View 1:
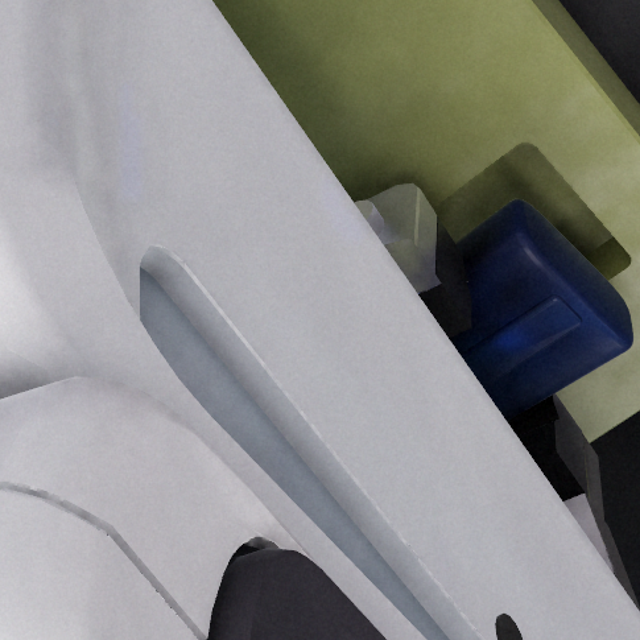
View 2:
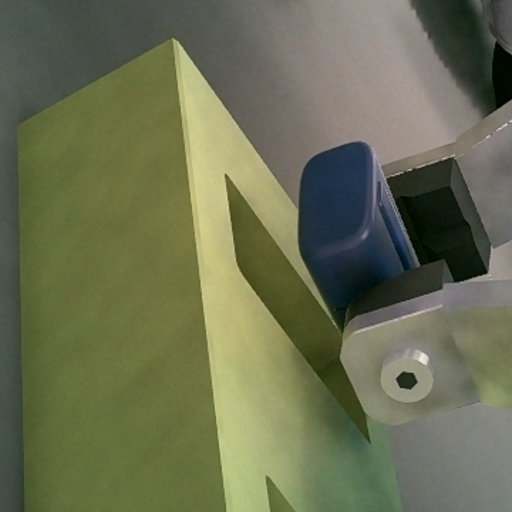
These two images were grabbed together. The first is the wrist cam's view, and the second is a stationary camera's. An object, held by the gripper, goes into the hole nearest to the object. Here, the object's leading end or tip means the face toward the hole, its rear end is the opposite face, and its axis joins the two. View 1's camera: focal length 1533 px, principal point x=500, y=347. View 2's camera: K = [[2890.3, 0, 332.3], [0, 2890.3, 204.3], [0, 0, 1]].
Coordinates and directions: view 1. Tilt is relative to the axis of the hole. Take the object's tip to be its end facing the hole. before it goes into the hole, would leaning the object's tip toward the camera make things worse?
no

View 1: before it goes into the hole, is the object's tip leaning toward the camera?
no

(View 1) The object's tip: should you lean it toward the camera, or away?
toward

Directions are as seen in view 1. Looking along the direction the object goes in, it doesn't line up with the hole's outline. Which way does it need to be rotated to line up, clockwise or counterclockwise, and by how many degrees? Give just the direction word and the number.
clockwise 5.7

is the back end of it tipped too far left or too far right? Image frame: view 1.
left

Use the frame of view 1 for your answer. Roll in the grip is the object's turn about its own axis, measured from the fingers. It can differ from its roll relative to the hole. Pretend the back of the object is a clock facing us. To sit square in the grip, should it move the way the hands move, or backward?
It should move the way the hands move, 12.6°.

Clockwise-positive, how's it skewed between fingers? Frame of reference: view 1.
-12.6°

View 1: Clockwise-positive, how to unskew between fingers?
+12.6°
